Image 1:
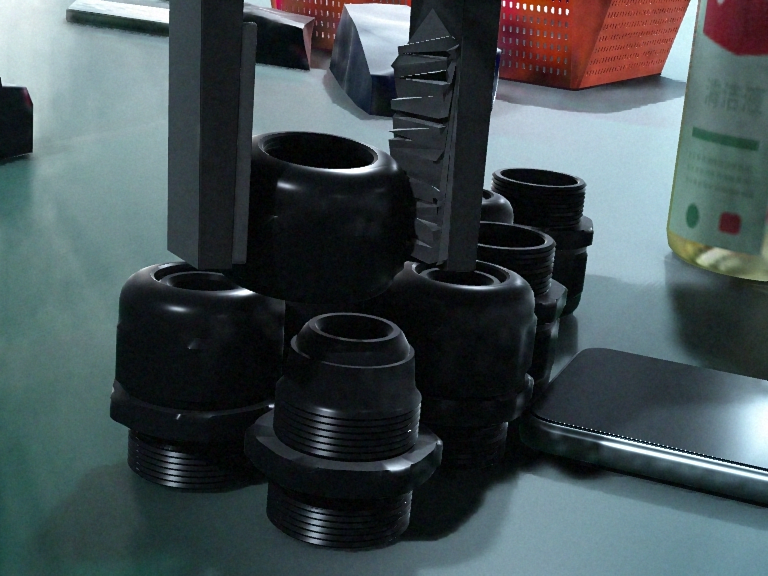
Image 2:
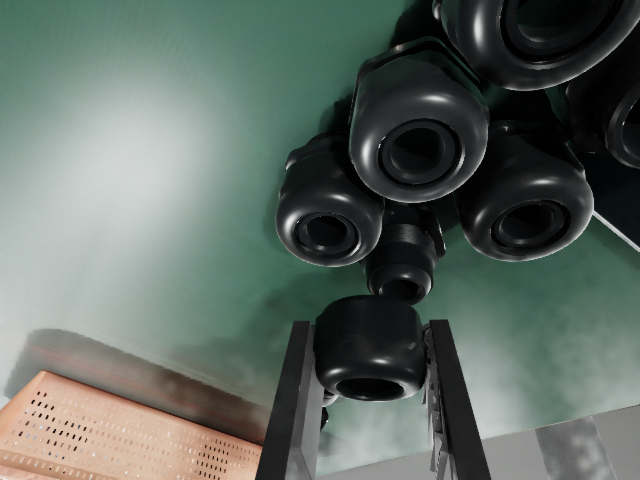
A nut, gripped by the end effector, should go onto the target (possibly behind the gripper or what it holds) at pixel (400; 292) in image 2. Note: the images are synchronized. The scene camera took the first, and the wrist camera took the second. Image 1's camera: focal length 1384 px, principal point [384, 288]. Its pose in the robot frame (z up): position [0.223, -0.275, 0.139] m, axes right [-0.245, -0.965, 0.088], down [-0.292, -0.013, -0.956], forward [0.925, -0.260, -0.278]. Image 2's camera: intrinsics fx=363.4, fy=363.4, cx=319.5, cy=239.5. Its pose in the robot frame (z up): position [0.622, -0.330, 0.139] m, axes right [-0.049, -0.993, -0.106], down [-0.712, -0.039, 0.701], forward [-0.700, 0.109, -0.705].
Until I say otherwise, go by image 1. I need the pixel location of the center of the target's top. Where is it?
[354, 326]
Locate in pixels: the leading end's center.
[304, 269]
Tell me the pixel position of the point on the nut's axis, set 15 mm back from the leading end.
[312, 202]
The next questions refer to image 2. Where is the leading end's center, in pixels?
[369, 319]
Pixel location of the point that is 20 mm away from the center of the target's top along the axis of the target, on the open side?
[402, 336]
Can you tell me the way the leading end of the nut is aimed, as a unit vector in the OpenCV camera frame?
[0.08, -0.77, 0.63]
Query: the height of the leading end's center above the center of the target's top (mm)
13.1 mm
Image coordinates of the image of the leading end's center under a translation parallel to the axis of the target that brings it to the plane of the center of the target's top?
[369, 292]
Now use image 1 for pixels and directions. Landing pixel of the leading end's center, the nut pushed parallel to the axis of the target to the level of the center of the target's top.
[300, 327]
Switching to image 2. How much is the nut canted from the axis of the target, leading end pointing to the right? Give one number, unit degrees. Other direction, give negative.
-0.4
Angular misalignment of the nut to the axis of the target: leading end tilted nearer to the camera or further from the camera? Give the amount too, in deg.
Nearer, 6.2 deg
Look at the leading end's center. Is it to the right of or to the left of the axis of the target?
Left
